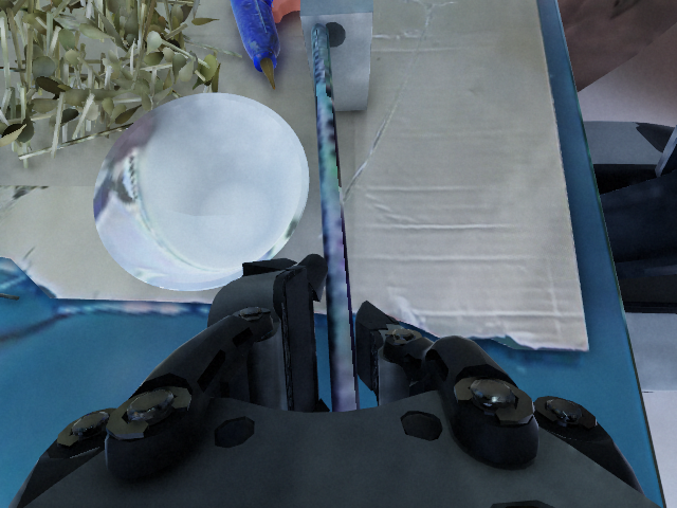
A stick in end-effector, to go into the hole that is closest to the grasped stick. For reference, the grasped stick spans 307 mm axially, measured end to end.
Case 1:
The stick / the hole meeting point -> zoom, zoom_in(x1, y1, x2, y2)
zoom_in(270, 0, 380, 110)
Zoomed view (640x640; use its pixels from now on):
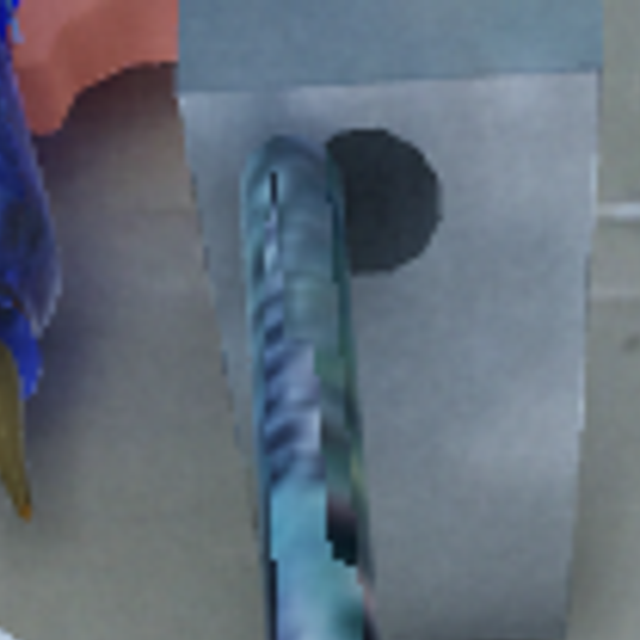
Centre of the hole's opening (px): (367, 204)
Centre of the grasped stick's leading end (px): (291, 188)
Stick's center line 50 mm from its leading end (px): (319, 593)
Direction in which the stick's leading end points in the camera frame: [-0.07, -0.96, 0.28]

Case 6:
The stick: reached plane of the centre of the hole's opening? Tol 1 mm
Yes
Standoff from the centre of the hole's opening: 1 mm
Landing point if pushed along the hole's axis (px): (291, 182)
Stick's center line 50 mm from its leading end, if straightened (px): (285, 611)

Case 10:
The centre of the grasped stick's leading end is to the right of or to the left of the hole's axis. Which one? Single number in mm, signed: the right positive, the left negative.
-8

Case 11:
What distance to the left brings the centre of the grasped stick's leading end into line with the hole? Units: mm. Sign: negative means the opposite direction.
-8

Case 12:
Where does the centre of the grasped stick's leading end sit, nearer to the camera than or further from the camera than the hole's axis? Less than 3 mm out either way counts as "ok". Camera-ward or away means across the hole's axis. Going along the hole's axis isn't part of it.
ok

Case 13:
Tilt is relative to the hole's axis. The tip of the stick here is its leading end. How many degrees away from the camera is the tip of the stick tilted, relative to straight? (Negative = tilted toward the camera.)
3°

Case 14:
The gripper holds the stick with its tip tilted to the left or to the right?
The tip is tilted to the left.
